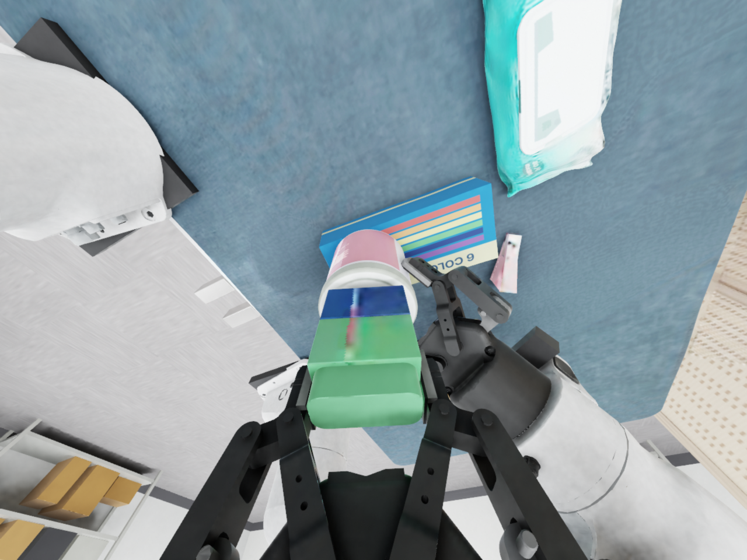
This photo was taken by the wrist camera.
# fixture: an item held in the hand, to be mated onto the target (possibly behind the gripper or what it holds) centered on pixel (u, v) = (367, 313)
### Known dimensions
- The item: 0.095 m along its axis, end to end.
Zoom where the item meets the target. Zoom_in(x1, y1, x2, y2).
zoom_in(250, 120, 540, 410)
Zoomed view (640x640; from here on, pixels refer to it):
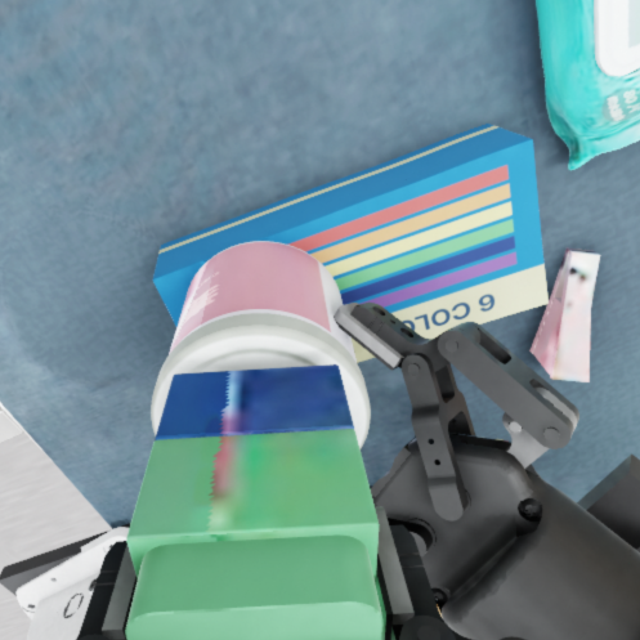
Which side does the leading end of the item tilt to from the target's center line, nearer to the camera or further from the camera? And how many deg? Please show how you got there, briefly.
Leading end at (261, 434)
50 mm back along its center line: (261, 534)
If it were straight, that would be at (258, 541)
The difference has a component of 6.3 px nearer to the camera
At about 2.09 px/mm, that's 6.3 / 2.09 = 3.0 mm
Its back end leans asin(3.0 / 50) = 3° that way, so its leading end points further from the camera
Answer: 3° further
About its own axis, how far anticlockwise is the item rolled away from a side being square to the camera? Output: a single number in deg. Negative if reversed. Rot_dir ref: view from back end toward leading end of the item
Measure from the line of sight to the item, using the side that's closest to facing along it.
4
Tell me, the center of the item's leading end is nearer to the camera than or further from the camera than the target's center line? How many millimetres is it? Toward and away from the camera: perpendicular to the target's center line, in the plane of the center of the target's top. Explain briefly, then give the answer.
Leading end at (261, 434), target at (260, 426)
Gap along the axis ≈ 15.5 mm
Pushed straight on, it lands at (262, 409)
Its miss has a component of 16.6 px nearer to the camera
Scale that way ≈ 1.83 px/mm
Offset = 16.6 / 1.83 = 9.1 mm
Answer: 9.1 mm nearer
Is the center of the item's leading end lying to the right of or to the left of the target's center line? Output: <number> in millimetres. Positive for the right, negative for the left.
0.3
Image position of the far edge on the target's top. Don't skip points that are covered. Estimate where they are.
(258, 501)
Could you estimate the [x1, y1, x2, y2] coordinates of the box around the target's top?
[152, 332, 369, 500]
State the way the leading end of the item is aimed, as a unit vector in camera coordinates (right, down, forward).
[-0.02, -0.49, 0.87]
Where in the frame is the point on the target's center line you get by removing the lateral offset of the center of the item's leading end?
(259, 451)
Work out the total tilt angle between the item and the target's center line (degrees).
4
